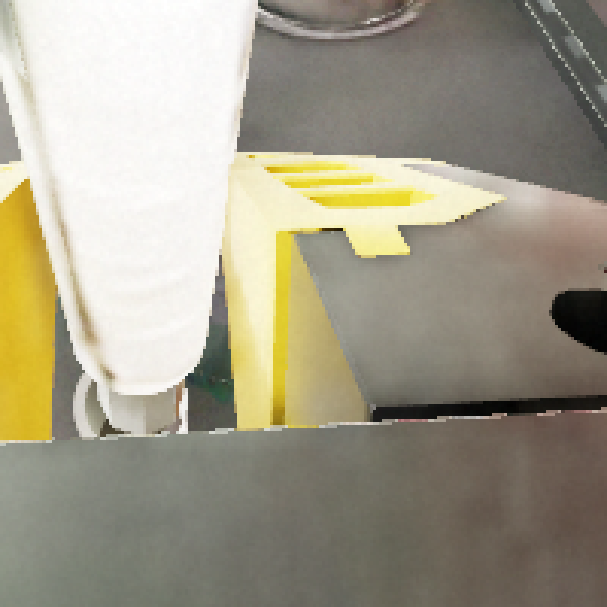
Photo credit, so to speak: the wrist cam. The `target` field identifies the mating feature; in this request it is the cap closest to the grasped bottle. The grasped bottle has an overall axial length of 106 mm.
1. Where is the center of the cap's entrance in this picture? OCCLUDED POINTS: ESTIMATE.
(130, 401)
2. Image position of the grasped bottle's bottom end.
(141, 395)
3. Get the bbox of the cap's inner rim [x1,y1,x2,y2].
[85, 358, 175, 448]
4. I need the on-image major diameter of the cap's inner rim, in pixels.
94 px
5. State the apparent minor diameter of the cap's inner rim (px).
89 px
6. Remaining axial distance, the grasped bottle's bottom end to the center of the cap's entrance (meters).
0.0021 m
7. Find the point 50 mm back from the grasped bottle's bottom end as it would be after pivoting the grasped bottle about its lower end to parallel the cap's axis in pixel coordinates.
(116, 264)
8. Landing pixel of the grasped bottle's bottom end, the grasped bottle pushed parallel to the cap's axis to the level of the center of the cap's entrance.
(142, 399)
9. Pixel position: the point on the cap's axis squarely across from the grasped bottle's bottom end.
(129, 397)
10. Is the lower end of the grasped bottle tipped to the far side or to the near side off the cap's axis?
Near side
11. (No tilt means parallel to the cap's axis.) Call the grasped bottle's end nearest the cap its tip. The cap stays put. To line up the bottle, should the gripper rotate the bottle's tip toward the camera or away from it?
Rotate the tip 5° away from the camera.
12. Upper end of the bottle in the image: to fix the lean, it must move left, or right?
left
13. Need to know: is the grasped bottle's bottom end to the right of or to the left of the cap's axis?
Right
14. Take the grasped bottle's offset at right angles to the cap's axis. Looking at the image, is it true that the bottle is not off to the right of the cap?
No
